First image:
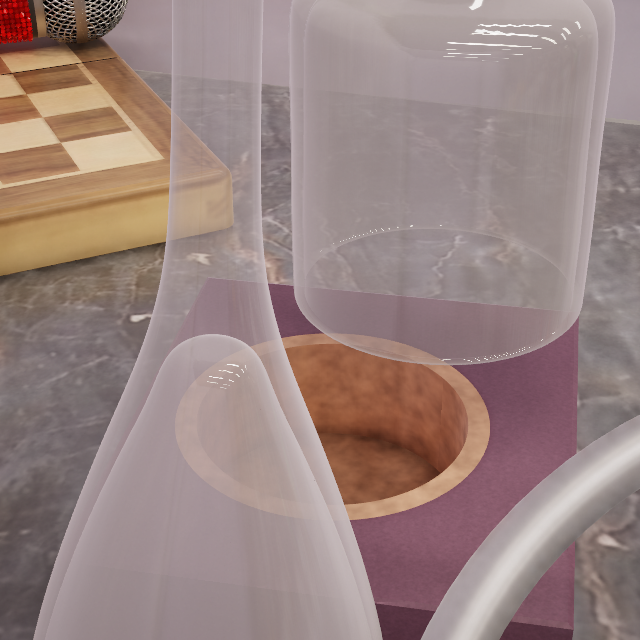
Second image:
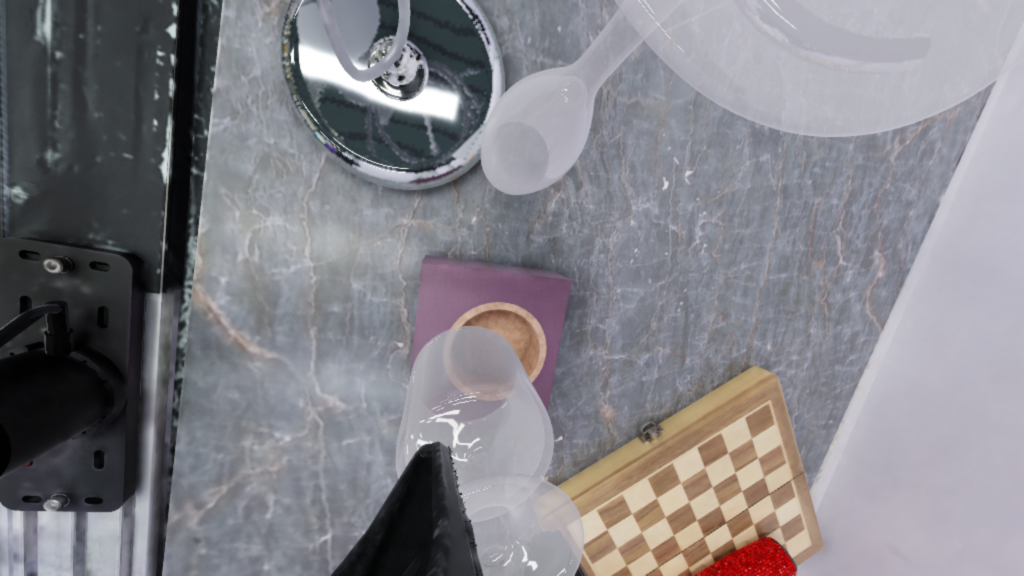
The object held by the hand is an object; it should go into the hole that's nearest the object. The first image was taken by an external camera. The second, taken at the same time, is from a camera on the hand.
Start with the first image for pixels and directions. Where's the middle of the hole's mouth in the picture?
(332, 416)
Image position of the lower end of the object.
(437, 289)
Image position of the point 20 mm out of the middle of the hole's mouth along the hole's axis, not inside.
(332, 351)
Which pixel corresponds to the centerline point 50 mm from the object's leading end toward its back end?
(447, 87)
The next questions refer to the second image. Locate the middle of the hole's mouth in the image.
(496, 353)
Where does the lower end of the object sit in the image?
(467, 376)
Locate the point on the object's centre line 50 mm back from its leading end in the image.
(474, 427)
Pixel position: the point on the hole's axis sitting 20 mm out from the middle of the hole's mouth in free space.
(500, 364)
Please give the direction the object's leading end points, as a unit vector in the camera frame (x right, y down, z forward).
[-0.21, -0.22, 0.95]
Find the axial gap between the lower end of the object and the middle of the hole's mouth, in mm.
40 mm
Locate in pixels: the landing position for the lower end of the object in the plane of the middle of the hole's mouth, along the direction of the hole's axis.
(463, 351)
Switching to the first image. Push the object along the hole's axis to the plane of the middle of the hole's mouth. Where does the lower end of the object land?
(429, 426)
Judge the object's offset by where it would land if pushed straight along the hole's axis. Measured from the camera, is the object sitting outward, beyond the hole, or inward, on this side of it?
Inward
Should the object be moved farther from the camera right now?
Yes
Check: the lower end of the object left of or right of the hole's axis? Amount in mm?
right, 25 mm
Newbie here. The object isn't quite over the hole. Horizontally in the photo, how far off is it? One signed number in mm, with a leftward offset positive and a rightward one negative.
-25 mm
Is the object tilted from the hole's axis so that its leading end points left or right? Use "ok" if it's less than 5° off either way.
ok
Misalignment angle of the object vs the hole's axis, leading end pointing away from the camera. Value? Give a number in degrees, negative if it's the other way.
-1
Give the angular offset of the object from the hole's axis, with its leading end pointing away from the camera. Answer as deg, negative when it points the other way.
-1
